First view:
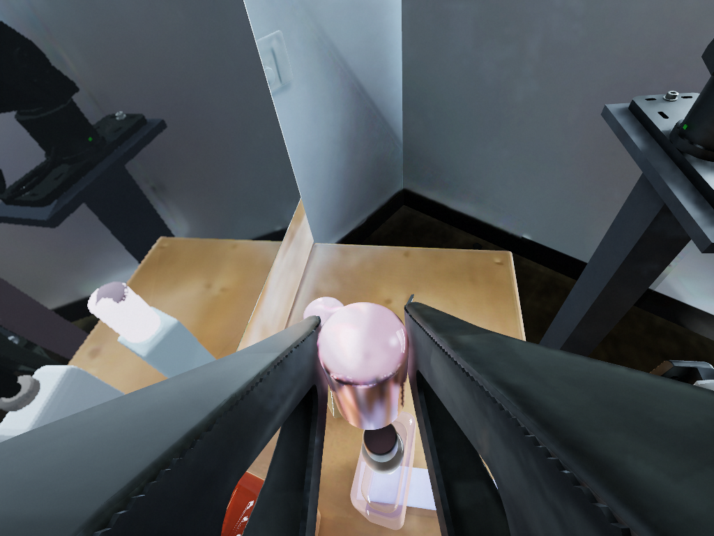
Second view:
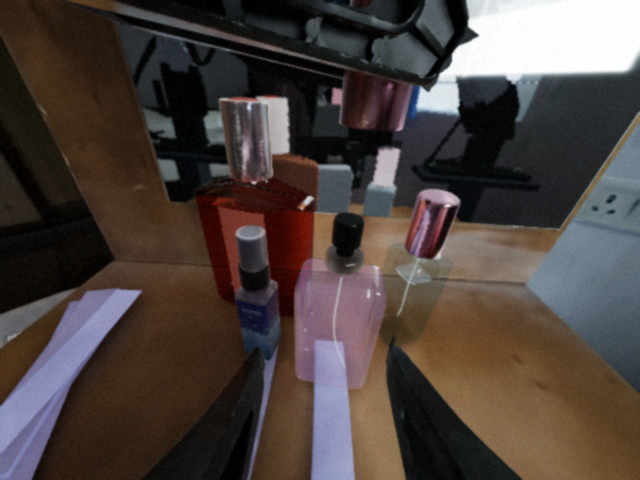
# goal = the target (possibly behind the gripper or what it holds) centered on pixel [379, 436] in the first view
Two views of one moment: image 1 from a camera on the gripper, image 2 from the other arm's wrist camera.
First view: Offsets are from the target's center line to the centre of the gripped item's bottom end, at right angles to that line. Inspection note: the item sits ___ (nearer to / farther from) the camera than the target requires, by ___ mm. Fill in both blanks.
Farther from, 3.0 mm
